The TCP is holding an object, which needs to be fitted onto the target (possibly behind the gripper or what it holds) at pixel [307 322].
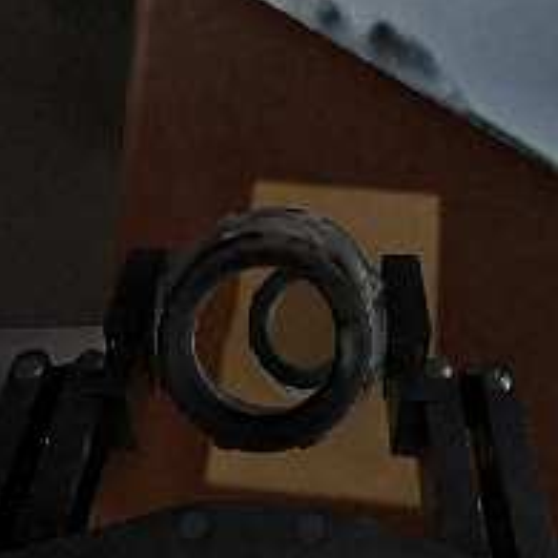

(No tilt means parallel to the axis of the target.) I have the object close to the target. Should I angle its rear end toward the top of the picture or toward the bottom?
Top
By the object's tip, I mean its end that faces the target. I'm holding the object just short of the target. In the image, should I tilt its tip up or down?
Down
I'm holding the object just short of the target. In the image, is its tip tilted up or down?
Up
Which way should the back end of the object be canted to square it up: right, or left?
It should be canted left.
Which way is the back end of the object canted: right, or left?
It's canted right.
